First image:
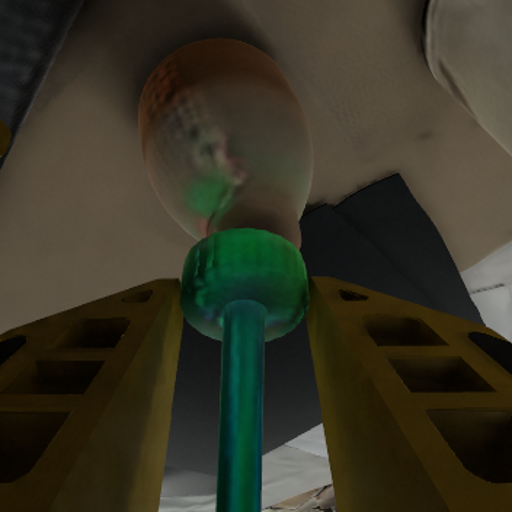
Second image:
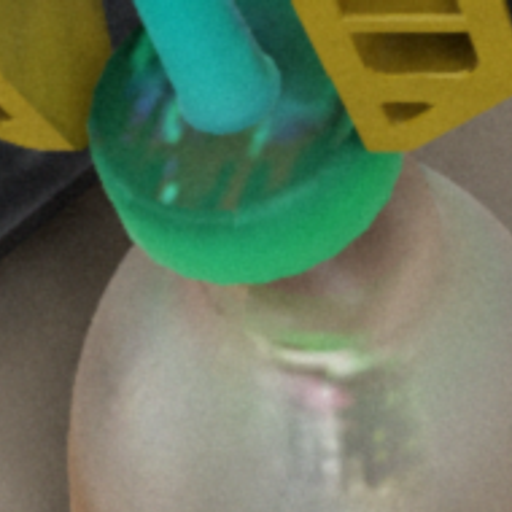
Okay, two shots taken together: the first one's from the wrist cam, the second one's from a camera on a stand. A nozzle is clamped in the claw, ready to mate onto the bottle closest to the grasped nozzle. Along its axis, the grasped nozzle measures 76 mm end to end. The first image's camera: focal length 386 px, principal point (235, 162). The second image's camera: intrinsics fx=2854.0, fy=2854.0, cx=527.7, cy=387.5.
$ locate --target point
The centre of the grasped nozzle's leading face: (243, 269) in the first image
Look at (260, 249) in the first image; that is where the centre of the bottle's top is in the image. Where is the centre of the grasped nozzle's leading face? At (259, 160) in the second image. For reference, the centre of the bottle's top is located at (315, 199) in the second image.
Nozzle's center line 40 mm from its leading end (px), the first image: (245, 448)
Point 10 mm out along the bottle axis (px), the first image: (269, 278)
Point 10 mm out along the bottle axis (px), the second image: (311, 148)
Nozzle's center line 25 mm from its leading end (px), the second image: (197, 19)
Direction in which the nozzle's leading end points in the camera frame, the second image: [0.16, 0.49, 0.86]
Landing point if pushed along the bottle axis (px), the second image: (263, 191)
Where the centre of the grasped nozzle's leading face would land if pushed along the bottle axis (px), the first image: (239, 252)
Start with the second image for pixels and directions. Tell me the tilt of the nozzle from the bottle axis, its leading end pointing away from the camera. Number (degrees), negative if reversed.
-2
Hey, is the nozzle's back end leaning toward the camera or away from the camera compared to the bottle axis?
Away
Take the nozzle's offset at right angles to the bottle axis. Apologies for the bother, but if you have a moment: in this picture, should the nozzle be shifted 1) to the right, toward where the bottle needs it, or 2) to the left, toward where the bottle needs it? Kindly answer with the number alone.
1
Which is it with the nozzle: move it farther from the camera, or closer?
Move it closer to the camera, 2 mm.
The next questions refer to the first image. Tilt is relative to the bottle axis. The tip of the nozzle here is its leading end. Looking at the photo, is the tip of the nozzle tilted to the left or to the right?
To the right.
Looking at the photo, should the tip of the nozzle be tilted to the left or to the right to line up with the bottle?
To the left.
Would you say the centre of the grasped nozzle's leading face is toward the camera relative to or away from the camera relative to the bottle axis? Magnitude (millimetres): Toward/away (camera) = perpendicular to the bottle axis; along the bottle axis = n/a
Toward, 1 mm
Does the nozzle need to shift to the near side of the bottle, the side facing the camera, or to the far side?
far
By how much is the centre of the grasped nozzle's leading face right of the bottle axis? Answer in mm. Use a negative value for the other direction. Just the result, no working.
-6
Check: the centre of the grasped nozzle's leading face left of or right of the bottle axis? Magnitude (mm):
Left, 6 mm
